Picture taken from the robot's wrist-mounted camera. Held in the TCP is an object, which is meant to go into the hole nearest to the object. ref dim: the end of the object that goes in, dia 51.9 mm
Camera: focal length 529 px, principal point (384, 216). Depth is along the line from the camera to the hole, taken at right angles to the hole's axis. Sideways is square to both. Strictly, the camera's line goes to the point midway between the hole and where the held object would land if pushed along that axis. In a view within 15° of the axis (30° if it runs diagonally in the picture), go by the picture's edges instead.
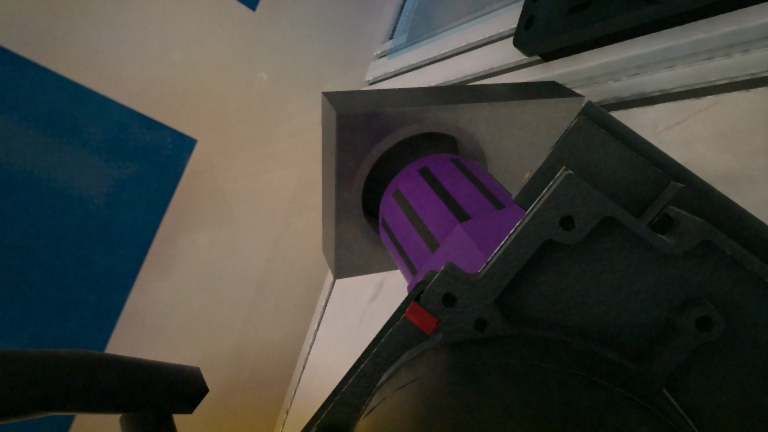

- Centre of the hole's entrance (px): (421, 191)
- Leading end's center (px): (430, 202)
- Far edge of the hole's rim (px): (451, 227)
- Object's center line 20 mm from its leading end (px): (451, 228)
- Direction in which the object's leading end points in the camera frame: [-0.35, -0.54, 0.77]
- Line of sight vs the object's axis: 41.8°
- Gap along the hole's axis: 3.9 mm
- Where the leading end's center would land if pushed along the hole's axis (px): (426, 197)
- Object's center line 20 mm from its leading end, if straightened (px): (450, 226)
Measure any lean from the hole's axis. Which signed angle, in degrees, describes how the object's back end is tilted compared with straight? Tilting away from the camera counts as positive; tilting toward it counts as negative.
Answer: +3.6°
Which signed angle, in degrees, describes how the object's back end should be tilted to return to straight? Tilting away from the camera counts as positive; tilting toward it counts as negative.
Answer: -3.6°
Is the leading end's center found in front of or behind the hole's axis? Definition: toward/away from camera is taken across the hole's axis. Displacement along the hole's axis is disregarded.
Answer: Behind
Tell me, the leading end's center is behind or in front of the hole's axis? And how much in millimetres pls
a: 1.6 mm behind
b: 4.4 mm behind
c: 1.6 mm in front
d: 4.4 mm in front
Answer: b
